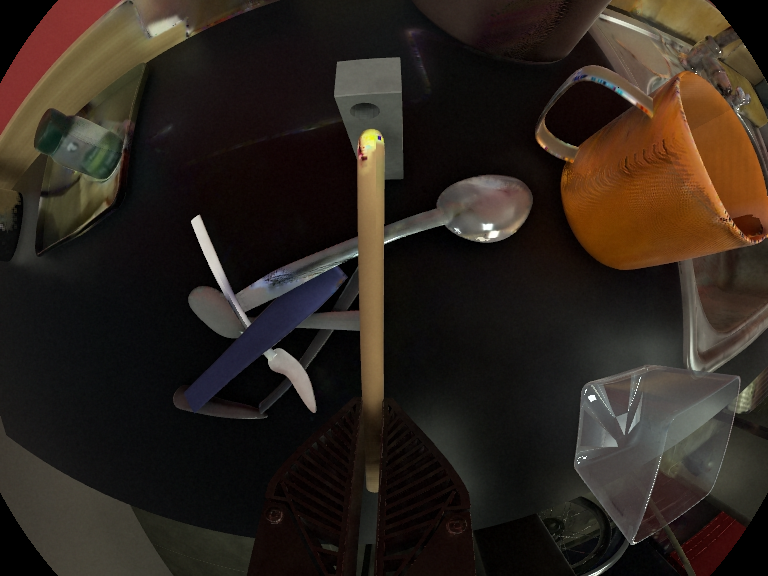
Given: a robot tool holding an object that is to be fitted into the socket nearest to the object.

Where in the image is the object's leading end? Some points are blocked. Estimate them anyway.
[371, 130]

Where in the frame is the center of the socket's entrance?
[364, 111]

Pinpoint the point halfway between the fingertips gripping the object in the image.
[374, 421]

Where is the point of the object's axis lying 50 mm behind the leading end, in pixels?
[371, 267]

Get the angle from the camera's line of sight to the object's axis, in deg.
62 deg

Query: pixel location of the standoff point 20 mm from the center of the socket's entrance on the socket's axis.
[364, 159]

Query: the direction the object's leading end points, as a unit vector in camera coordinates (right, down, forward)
[-0.01, -1.00, -0.04]

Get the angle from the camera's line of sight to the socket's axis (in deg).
55 deg

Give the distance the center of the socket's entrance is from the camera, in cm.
11.2 cm

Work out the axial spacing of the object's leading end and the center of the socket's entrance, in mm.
5.5 mm

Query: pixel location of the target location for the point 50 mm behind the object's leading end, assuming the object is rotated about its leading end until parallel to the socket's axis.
[371, 267]

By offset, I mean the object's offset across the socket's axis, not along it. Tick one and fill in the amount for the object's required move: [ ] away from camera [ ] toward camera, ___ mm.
Toward camera, 4.6 mm

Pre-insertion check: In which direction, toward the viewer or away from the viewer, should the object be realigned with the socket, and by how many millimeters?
Toward the viewer, 4.6 mm

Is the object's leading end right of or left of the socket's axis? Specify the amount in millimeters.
right, 2.4 mm

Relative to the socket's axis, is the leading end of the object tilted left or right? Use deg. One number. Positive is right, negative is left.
0

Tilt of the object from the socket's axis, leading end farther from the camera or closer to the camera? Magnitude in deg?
closer, 3 deg

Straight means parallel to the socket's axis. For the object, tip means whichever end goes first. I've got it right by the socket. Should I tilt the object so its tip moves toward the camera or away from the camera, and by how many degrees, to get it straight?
Tip away from the camera, 3°
